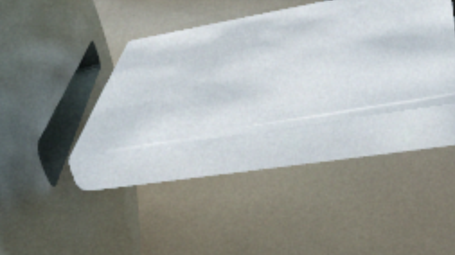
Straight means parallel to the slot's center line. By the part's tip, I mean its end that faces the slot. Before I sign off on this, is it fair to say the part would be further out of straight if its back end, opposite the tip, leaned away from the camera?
No
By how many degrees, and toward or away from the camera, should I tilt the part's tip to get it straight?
4 degrees, toward the camera.
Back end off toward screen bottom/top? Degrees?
Toward screen bottom, 3°
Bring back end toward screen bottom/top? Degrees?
Toward screen top, 3°
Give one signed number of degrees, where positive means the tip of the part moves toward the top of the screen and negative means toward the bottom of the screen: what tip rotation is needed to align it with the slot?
-3
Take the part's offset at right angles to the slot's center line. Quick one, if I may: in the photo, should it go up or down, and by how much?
Up, 2 mm
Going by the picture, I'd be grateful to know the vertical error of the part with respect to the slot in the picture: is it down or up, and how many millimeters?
Down, 2 mm
